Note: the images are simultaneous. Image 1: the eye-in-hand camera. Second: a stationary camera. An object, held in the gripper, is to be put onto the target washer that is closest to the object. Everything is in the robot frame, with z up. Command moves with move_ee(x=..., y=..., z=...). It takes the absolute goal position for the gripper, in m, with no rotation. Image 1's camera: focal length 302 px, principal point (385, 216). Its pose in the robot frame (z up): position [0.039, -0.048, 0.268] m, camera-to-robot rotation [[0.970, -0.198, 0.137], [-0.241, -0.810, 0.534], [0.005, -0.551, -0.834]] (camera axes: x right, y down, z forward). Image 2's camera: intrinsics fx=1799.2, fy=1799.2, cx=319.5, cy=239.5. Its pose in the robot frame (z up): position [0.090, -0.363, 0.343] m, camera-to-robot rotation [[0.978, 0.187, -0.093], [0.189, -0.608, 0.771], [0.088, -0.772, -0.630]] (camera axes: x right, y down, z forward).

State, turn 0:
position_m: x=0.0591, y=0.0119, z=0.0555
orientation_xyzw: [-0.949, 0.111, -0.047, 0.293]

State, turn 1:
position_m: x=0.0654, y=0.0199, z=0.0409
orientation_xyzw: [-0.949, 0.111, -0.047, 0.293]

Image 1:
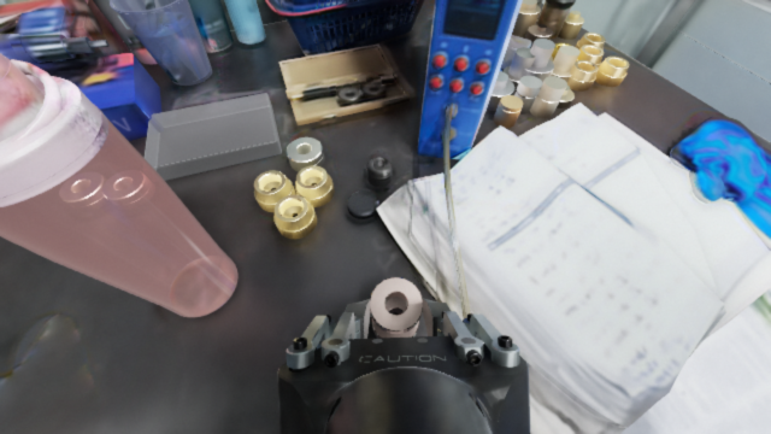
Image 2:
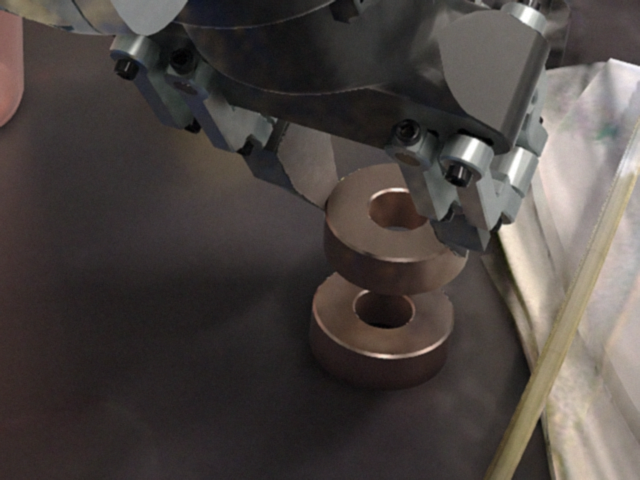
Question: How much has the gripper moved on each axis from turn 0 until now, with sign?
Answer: x=0.0063, y=0.0080, z=-0.0146

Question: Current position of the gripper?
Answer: x=0.0654, y=0.0199, z=0.0409
